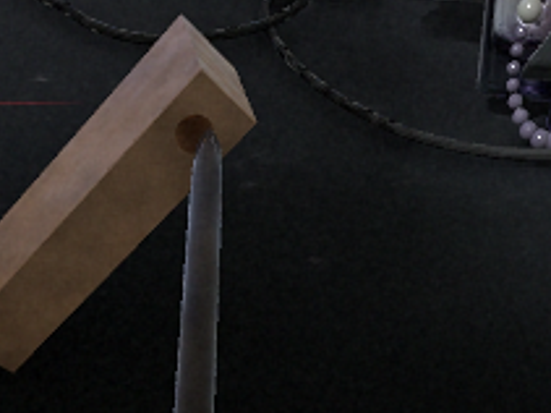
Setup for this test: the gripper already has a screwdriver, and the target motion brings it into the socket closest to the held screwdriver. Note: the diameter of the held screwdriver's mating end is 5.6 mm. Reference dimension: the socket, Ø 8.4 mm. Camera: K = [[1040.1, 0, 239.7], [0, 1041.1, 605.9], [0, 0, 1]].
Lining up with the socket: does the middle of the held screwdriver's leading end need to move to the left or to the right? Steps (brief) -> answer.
Leading end at (209, 130), socket at (194, 134)
Gap along the axis ≈ 2.4 mm
Pushed straight in, it lands at (207, 124)
Its miss has a component of 15.1 px to the right
Scale that way ≈ 4.83 px/mm
Offset = 15.1 / 4.83 = 3.1 mm
Answer: left

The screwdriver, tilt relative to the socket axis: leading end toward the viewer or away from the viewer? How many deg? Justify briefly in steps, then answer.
Leading end at (209, 130)
50 mm back along its center line: (200, 274)
If it were straight, that would be at (260, 273)
The difference has a component of 16.7 px toward the viewer
At about 4.73 px/mm, that's 16.7 / 4.73 = 3.5 mm
Its tail end leans asin(3.5 / 50) = 4° that way, so its leading end points away from the viewer
Answer: away, 4°

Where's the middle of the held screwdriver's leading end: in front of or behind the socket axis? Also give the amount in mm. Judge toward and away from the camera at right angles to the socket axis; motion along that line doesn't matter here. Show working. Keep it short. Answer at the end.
Leading end at (209, 130), socket at (194, 134)
Gap along the axis ≈ 2.4 mm
Pushed straight in, it lands at (207, 124)
Its miss has a component of 3.8 px toward the viewer
Scale that way ≈ 4.57 px/mm
Offset = 3.8 / 4.57 = 0.8 mm
Answer: in front, 0.8 mm

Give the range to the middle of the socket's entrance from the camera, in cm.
23.9 cm

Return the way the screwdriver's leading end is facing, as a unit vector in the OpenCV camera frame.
[0.01, -0.79, 0.61]

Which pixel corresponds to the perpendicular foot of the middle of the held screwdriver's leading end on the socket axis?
(196, 139)
